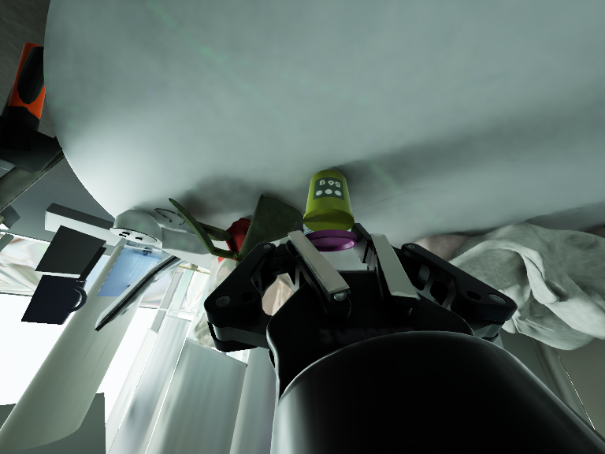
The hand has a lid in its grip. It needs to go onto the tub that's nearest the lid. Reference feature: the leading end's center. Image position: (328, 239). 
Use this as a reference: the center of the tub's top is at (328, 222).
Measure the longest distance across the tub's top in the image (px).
51 px

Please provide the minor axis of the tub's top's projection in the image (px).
26 px

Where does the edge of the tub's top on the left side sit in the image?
(303, 221)

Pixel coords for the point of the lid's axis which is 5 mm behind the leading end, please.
(329, 244)

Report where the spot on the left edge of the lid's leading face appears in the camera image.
(301, 240)

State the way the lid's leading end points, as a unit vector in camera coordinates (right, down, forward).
[0.00, -0.93, 0.37]

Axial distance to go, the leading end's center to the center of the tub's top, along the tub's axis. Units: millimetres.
13.9 mm

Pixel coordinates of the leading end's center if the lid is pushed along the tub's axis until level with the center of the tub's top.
(329, 225)

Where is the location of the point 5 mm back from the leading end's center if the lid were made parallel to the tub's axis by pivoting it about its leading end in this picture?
(328, 244)

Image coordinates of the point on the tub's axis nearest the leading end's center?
(327, 236)

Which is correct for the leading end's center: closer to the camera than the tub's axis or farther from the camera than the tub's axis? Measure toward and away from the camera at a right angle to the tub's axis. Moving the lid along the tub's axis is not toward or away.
Farther

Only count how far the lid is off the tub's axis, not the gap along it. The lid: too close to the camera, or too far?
Too far

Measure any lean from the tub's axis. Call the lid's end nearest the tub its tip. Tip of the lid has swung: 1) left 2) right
1

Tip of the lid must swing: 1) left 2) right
2

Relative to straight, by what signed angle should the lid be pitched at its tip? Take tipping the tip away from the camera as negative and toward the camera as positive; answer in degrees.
-7.6°

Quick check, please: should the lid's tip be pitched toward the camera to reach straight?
No
